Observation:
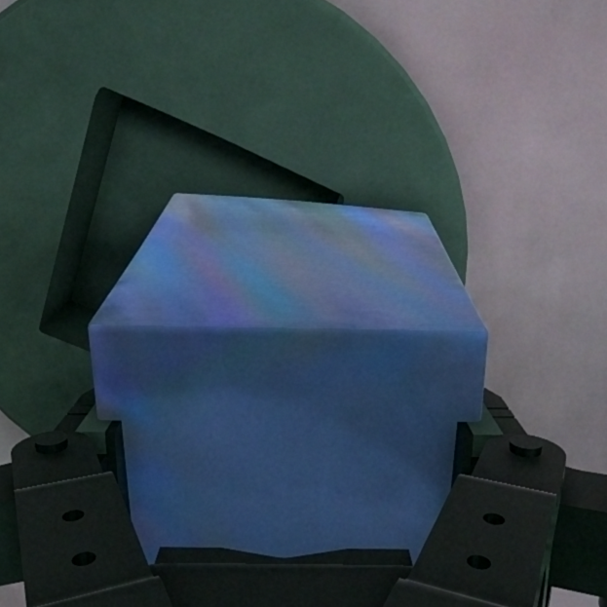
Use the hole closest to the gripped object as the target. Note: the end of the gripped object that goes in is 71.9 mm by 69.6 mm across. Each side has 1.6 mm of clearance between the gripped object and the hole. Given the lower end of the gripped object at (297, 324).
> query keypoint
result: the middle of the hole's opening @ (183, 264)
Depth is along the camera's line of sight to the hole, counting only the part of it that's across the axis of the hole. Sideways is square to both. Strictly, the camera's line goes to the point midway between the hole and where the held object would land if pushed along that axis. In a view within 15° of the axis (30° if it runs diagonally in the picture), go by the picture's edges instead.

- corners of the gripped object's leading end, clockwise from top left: (173, 192), (435, 205), (405, 440), (175, 429)
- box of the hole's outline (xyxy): [30, 85, 355, 417]
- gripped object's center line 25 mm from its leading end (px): (296, 364)
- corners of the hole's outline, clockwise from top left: (99, 85), (355, 192), (255, 417), (30, 328)
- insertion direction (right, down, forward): [0.07, -0.35, 0.93]
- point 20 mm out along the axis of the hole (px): (166, 287)
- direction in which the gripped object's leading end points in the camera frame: [0.01, -0.36, 0.93]
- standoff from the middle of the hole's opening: 4.6 mm
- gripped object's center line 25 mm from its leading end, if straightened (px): (289, 363)
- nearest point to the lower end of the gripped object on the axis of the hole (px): (179, 269)
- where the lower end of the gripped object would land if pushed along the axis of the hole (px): (298, 318)

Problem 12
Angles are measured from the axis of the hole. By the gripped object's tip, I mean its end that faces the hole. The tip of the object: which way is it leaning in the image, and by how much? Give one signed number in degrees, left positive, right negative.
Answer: 4°

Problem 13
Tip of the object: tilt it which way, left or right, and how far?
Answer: 4° to the right

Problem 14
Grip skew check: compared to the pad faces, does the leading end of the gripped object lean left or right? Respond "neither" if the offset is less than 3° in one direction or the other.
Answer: neither

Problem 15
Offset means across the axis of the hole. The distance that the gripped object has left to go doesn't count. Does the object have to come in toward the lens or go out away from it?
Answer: in

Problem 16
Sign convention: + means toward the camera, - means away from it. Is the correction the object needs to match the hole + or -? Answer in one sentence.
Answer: The correction is +.

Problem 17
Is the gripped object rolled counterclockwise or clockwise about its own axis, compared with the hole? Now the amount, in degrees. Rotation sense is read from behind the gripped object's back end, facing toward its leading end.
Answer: 19° counterclockwise

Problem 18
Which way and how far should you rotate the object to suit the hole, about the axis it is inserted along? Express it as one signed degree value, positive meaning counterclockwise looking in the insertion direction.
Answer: -19°
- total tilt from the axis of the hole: 4°
